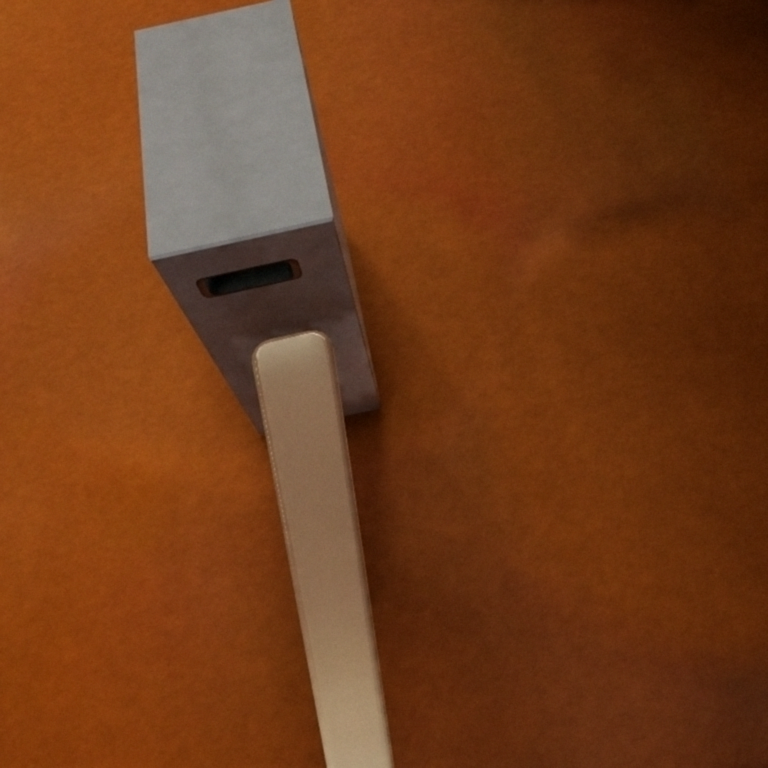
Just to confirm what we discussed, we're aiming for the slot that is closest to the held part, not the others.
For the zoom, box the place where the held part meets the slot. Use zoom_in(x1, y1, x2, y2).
zoom_in(0, 210, 450, 660)
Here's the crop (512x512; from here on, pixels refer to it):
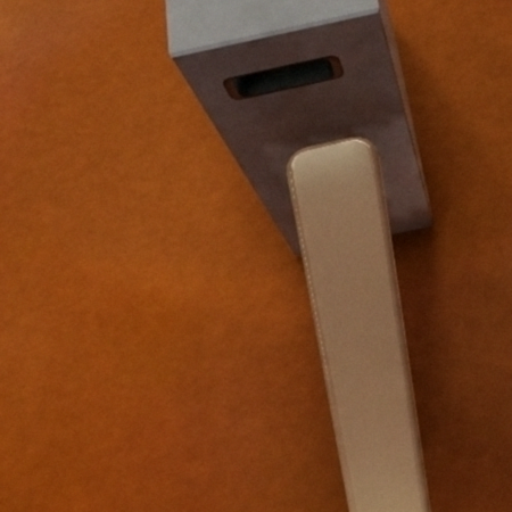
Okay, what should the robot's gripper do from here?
Swing the held part's rear end 3° away from the camera, pivoting on its leading end. Shift the held part 4.7 mm left. Then guide it straight in.
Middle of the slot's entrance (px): (284, 78)
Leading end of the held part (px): (330, 146)
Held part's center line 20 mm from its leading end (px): (353, 285)
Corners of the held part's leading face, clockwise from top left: (286, 149), (369, 131), (373, 143), (291, 161)
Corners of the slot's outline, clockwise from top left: (230, 79), (329, 57), (336, 77), (240, 97)
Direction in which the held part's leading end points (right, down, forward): [-0.19, -0.84, 0.50]
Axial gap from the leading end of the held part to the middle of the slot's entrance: 11.4 mm
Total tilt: 3°
